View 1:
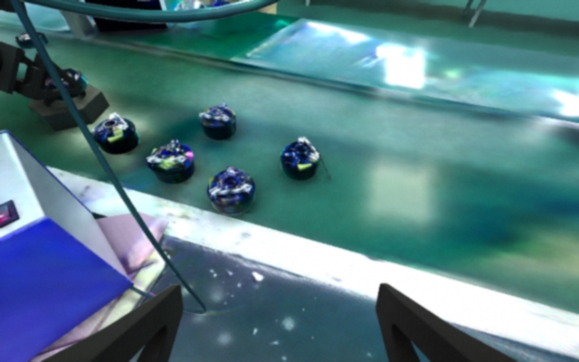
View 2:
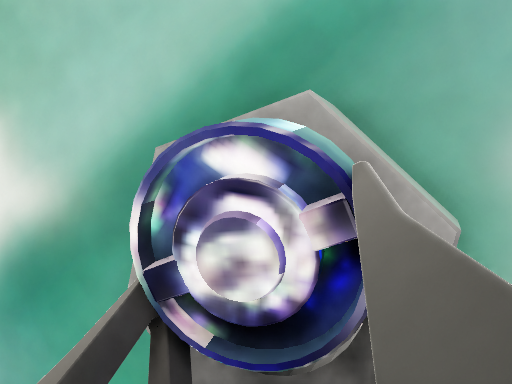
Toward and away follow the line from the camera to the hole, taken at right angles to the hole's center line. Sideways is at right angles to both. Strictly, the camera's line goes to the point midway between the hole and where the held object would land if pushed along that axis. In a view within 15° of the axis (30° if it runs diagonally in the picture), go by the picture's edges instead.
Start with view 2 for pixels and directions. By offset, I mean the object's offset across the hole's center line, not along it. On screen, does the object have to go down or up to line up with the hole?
Down
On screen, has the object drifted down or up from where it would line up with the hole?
Up
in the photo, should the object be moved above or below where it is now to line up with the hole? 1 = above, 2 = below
2
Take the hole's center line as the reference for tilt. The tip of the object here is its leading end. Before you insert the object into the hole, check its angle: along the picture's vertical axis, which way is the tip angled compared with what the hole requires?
Up
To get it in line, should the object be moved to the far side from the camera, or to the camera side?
To the far side from the camera, 12 mm.
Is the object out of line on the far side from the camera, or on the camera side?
On the camera side, 12 mm.
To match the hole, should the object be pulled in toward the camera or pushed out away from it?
Pushed out
